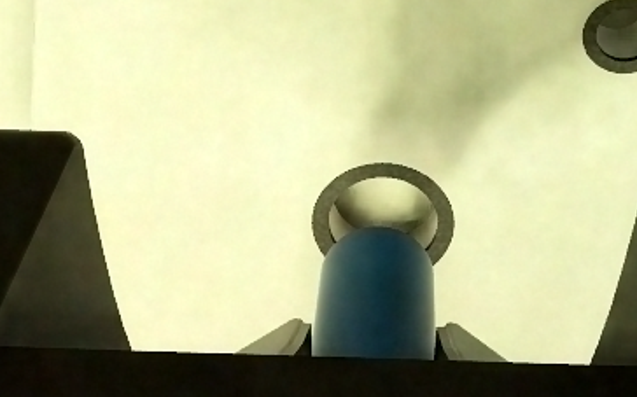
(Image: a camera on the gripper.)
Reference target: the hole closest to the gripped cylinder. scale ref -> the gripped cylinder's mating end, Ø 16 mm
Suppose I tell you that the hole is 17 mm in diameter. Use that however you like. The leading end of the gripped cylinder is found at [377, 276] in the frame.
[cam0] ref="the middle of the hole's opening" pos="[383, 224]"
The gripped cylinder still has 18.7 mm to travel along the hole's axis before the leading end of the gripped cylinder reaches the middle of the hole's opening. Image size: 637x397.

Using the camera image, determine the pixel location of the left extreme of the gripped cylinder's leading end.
[320, 273]
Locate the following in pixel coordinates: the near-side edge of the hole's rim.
[386, 177]
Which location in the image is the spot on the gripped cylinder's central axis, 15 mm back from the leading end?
[373, 342]
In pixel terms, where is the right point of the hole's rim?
[438, 227]
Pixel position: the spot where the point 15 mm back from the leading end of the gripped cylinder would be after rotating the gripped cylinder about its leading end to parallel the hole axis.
[372, 355]
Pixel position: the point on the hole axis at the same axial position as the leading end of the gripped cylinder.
[378, 308]
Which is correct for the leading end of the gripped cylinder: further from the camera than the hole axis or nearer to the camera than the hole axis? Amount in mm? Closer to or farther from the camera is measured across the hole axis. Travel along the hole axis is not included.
nearer, 6 mm
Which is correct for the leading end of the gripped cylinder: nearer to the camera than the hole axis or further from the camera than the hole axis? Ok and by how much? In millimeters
nearer, 6 mm
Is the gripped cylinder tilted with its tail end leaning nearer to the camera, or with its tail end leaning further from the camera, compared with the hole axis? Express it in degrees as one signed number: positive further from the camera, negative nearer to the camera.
-8
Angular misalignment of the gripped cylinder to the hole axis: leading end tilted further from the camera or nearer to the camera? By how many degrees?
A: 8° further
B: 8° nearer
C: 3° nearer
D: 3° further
A
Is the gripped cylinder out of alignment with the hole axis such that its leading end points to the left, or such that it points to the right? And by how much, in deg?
0°
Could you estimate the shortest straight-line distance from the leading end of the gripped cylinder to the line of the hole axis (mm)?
6 mm
